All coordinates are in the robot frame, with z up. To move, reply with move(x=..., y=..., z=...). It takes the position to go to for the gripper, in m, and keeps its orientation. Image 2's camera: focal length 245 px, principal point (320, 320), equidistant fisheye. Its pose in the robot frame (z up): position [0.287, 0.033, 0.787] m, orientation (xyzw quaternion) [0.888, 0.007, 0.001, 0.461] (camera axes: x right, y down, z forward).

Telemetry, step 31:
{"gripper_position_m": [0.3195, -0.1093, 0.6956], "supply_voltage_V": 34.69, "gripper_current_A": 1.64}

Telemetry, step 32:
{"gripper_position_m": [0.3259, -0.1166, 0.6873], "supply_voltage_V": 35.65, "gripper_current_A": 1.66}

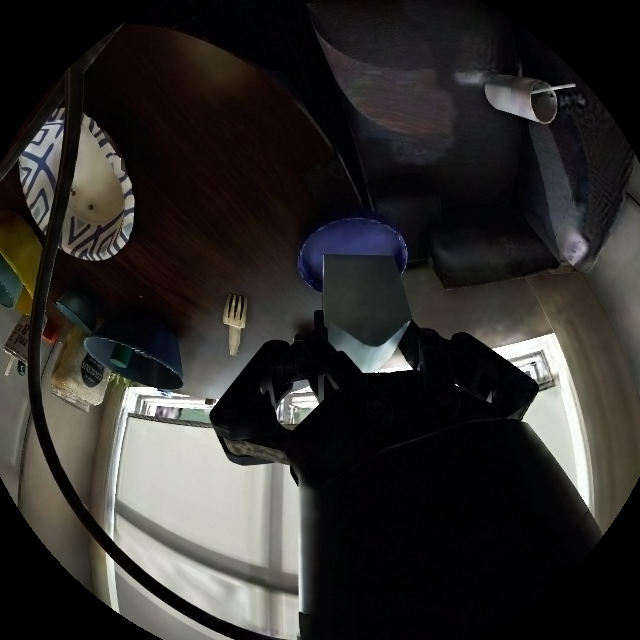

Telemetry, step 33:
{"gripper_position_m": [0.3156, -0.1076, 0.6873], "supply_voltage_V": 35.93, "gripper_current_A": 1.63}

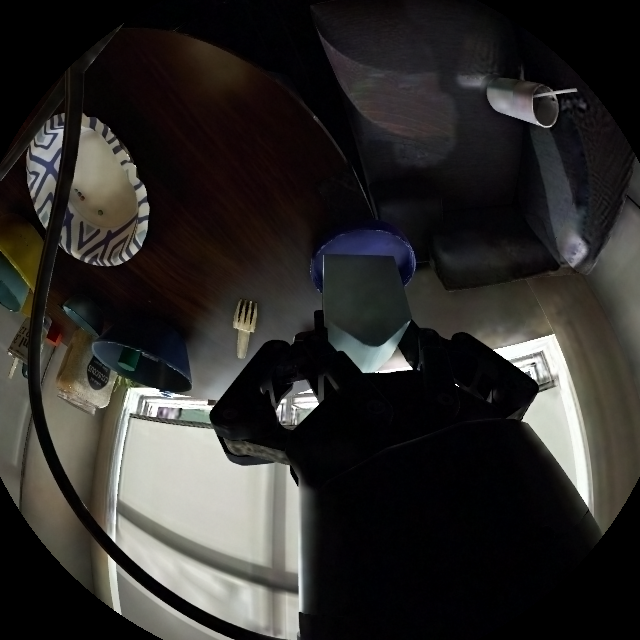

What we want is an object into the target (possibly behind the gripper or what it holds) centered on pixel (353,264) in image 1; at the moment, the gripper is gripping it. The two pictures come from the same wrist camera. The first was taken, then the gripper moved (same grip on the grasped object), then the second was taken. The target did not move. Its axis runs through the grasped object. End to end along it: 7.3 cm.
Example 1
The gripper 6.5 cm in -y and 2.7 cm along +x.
move(x=0.3426, y=-0.1726, z=0.6873)

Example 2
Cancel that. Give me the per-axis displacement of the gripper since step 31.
[-0.0039, 0.0017, -0.0083]
